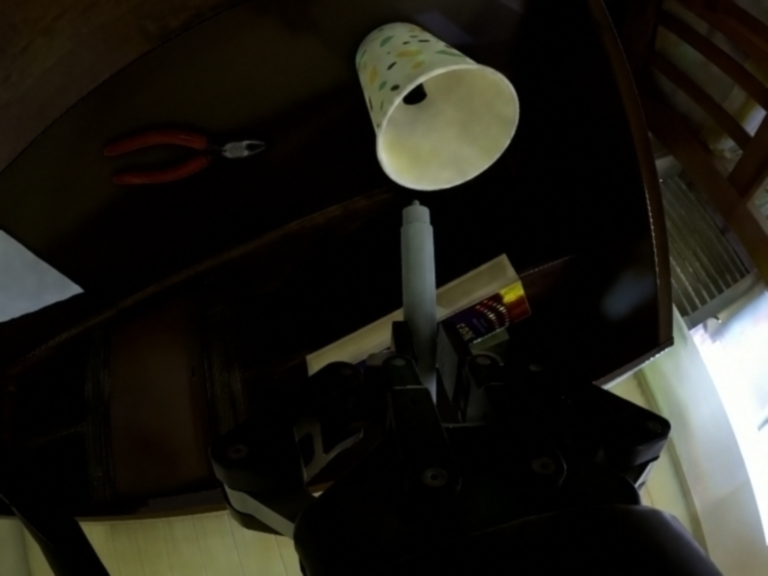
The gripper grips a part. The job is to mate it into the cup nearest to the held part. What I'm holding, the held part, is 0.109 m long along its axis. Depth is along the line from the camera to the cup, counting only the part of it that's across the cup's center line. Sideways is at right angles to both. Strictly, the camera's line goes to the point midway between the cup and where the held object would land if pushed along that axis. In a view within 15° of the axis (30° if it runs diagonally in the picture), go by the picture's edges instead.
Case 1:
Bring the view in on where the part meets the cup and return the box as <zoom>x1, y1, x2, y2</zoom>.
<zoom>150, 0, 600, 450</zoom>
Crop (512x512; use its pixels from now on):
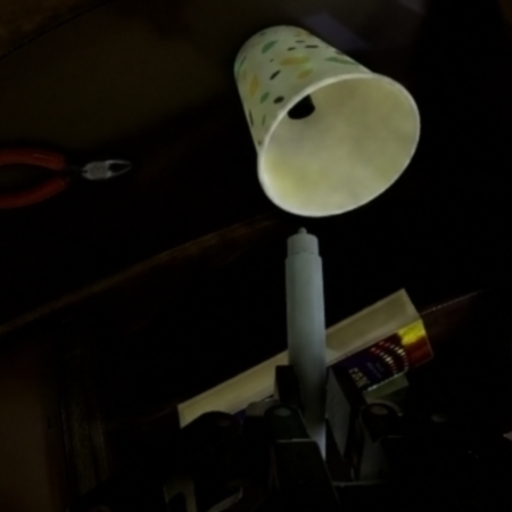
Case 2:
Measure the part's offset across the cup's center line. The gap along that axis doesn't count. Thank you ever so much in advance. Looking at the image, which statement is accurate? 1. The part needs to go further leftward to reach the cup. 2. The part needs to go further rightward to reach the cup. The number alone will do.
2
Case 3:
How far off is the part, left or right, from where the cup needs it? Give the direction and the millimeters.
36 mm left
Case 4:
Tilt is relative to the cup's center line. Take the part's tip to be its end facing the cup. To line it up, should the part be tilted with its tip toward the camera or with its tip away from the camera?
Tilt it 6° with its tip away from the camera.
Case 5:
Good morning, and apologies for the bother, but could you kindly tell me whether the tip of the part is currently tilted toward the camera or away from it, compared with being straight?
Toward
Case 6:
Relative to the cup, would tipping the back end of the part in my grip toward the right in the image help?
Yes
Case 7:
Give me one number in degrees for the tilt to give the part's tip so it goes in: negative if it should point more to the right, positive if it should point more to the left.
+21°
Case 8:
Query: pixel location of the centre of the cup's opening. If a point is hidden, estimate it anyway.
(344, 152)
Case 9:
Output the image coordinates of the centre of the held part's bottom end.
(301, 228)
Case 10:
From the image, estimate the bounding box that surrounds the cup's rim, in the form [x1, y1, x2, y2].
[263, 79, 416, 212]
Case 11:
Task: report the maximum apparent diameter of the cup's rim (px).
164 px
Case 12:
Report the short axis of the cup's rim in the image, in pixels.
119 px
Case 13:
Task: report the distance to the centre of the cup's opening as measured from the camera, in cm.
21.8 cm
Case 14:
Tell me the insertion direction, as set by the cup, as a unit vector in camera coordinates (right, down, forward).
[-0.29, -0.82, 0.49]
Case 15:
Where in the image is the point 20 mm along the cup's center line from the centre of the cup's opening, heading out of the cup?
(361, 176)
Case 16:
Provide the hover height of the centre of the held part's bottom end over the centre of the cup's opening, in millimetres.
31 mm
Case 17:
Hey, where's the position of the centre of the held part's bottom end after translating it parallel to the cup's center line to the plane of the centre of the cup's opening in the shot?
(280, 186)
